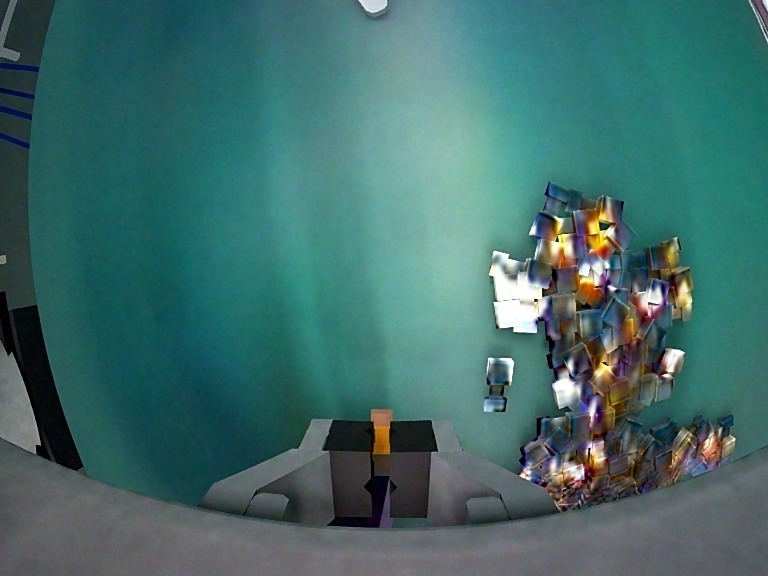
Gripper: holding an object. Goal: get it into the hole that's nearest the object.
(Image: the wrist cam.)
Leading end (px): x=382, y=470
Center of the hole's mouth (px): x=358, y=513
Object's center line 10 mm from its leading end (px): x=381, y=438
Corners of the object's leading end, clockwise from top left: x=372, y=465, x=392, y=465, x=392, y=476, x=371, y=475
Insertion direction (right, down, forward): [0.02, 0.92, 0.40]
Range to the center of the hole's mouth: 10.8 cm
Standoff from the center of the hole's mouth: 16.3 mm
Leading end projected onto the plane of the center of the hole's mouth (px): x=383, y=504
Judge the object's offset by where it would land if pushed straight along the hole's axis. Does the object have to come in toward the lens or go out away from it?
in
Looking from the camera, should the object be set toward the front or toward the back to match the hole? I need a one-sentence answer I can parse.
It should be set toward the front.
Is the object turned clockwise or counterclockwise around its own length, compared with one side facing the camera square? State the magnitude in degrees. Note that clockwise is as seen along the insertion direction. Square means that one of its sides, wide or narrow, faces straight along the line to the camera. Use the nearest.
2° clockwise
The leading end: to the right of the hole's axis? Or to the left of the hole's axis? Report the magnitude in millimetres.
7.1 mm right
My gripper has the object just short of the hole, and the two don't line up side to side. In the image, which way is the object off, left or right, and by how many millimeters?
Right, 7.1 mm
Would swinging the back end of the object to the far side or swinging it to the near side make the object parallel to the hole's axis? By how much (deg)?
13° to the near side
